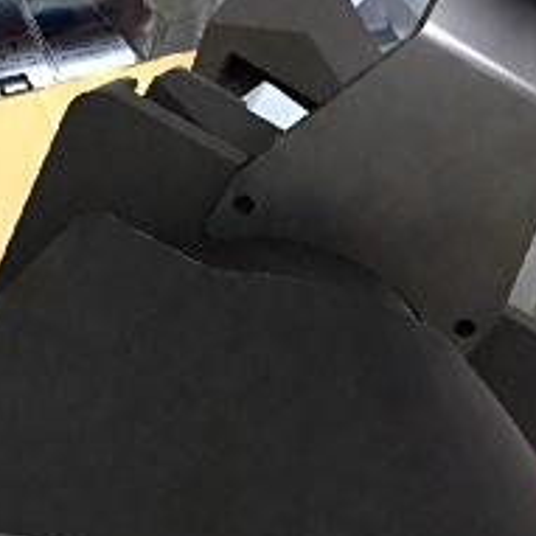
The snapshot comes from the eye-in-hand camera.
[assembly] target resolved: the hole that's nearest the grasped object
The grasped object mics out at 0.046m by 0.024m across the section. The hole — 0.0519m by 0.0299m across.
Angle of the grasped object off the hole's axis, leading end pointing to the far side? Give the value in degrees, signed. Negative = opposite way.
-10

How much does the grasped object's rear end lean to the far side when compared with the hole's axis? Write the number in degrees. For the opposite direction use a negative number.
10

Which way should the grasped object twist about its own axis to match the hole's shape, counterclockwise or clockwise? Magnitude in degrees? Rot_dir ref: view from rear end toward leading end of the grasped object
Counterclockwise, 13°

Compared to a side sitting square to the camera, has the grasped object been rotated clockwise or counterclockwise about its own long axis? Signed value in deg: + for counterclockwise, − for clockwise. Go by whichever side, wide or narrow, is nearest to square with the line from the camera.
-21

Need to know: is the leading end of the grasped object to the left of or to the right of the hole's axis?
Right

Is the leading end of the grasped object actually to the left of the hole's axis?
No

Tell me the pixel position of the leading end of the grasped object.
(293,115)

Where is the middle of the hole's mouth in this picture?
(266,98)

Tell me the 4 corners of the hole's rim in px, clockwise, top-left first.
(228,49), (328,109), (300,141), (211,88)

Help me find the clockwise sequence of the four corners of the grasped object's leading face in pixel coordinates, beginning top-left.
(243,95), (267,78), (345,137), (315,148)

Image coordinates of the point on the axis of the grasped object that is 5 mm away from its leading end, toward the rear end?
(289,124)

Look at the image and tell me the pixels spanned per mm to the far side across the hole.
1.4

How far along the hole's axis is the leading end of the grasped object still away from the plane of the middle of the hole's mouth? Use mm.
4.6 mm

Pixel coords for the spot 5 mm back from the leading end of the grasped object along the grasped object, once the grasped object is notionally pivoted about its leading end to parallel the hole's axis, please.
(289,123)

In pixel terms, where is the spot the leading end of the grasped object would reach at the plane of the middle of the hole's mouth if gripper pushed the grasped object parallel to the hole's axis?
(296,109)
